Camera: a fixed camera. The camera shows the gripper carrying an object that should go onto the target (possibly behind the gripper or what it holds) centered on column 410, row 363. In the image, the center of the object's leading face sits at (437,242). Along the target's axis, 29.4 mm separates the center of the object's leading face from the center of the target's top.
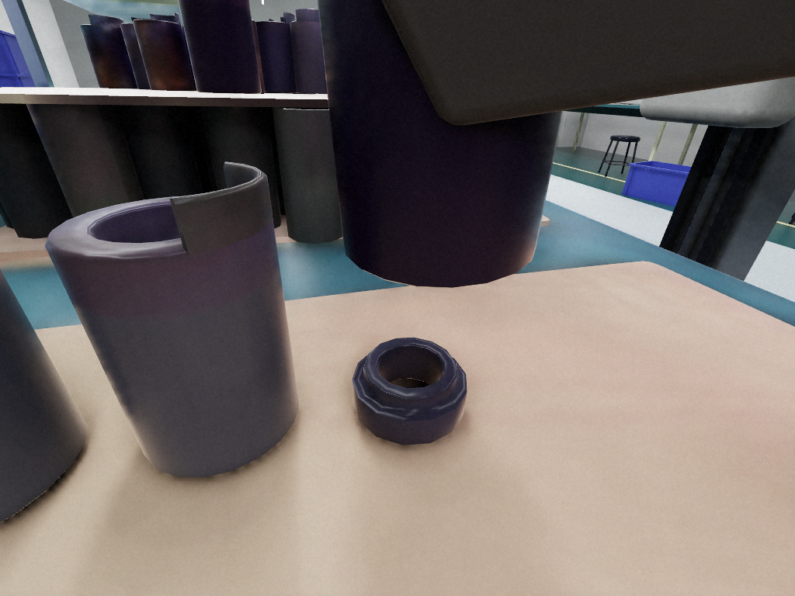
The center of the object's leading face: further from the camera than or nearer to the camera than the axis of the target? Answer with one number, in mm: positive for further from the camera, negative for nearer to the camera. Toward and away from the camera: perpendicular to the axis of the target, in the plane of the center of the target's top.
-4.5
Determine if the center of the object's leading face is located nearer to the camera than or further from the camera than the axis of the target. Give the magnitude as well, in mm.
4.5 mm nearer
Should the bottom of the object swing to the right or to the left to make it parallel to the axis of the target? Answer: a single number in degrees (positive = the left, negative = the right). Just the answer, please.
2
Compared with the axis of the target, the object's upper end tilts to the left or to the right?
left
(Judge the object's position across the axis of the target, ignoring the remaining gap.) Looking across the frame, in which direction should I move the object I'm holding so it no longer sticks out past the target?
To the left.
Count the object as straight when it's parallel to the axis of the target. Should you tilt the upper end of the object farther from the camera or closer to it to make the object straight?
farther
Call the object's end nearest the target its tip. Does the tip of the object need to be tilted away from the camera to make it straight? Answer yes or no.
no
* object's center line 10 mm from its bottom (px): (439,181)
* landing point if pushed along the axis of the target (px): (425,379)
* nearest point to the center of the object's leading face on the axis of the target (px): (418,232)
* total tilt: 4°
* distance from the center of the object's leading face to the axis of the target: 5.6 mm
